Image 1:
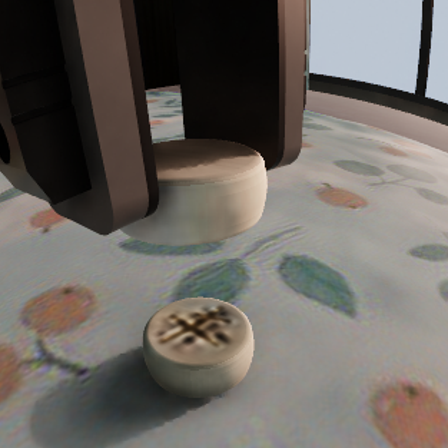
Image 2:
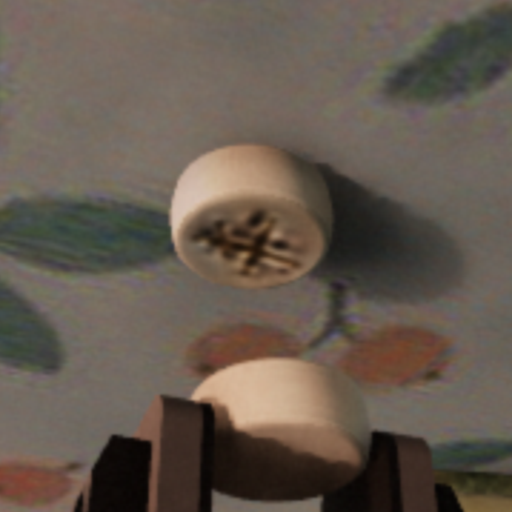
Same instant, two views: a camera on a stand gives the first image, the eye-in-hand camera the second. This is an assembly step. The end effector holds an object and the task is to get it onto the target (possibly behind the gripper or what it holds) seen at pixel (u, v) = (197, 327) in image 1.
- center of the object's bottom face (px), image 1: (188, 213)
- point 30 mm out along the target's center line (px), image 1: (188, 196)
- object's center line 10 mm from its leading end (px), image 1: (184, 155)
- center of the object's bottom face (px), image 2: (277, 401)
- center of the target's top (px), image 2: (252, 246)
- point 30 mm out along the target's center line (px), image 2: (251, 417)
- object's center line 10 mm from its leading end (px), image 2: (279, 466)
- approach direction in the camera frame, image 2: [-0.03, -0.87, 0.49]
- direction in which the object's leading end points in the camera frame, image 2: [-0.05, -0.87, 0.50]
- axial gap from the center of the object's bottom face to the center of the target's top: 28.5 mm
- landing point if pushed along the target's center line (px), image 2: (275, 238)
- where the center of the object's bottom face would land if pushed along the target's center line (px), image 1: (197, 340)

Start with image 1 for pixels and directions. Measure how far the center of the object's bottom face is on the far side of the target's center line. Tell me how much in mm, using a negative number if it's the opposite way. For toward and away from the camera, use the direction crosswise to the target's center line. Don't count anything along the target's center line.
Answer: -3.9

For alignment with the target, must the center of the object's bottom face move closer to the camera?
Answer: no

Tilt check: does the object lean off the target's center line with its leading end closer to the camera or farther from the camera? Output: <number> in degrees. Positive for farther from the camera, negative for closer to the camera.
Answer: 1

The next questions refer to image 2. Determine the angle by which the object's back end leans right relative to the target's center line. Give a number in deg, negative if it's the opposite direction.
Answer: 1
